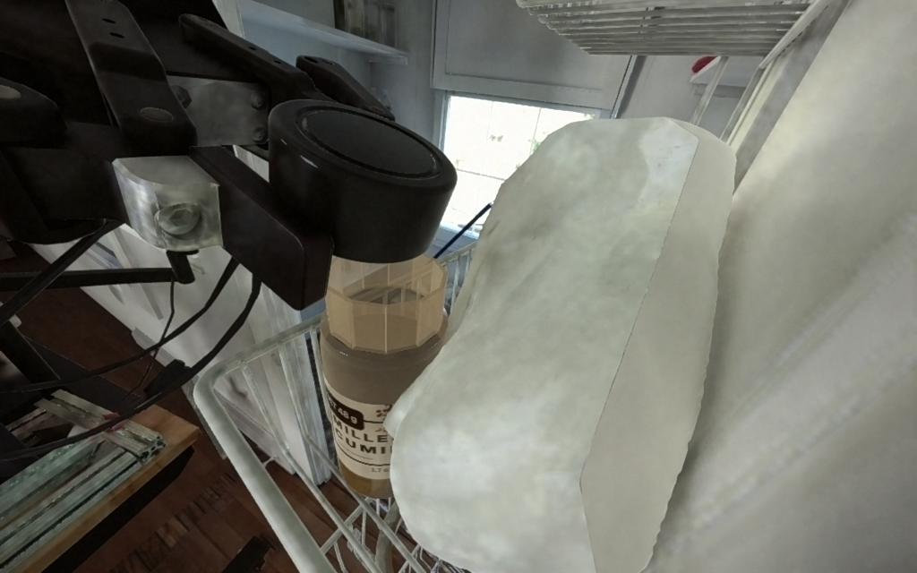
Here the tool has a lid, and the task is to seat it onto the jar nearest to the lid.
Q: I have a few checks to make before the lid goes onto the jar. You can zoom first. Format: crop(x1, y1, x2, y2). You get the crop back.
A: crop(240, 20, 590, 370)
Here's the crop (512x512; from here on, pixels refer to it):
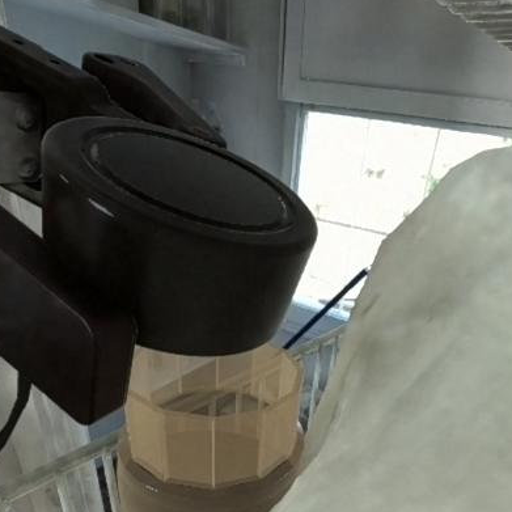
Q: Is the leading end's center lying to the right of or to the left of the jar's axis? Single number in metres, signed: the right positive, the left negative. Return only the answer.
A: -0.0070
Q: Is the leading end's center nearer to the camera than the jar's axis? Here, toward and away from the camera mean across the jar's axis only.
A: No
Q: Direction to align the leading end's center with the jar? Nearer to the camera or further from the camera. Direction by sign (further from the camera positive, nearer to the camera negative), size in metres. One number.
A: -0.0035
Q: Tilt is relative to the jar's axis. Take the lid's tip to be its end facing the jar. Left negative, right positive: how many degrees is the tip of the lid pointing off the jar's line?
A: -13°
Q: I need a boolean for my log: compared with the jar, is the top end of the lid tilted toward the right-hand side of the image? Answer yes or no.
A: yes
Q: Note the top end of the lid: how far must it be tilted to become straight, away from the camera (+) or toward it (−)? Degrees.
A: 12°
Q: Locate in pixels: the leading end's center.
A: (176, 281)
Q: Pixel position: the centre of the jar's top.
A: (214, 367)
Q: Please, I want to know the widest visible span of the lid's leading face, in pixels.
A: 248 px
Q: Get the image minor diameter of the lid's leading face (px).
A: 123 px
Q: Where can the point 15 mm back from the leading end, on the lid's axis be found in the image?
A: (191, 208)
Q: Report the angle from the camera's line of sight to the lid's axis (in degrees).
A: 59°
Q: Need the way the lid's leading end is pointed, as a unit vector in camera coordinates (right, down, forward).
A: [-0.38, 0.70, 0.61]
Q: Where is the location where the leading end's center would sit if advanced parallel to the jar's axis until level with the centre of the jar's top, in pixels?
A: (180, 359)
